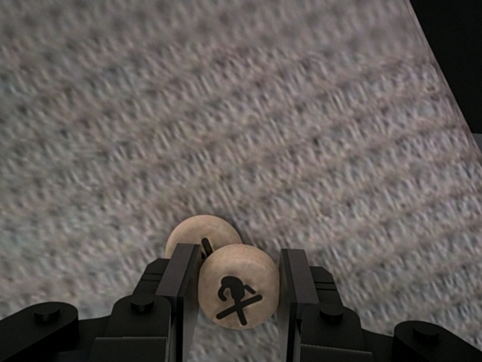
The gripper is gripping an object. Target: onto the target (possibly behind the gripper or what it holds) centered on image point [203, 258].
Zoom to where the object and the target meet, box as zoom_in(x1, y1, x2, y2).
zoom_in(130, 140, 350, 360)
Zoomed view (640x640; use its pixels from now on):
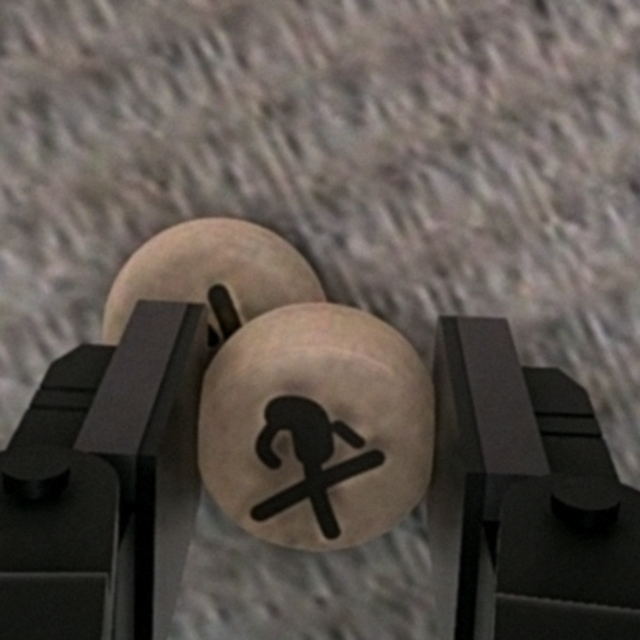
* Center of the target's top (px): [212, 344]
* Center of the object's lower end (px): [318, 397]
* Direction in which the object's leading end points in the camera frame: [0.03, -0.37, 0.93]
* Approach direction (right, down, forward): [0.02, -0.13, 0.99]
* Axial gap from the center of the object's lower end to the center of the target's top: 0.51 cm
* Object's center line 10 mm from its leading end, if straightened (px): [316, 428]

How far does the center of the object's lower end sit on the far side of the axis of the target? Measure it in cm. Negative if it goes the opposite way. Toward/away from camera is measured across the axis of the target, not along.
0.20

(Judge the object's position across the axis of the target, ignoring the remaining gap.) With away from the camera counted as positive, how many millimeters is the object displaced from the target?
2.0 mm

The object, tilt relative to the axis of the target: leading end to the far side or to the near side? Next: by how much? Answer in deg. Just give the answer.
15° to the near side
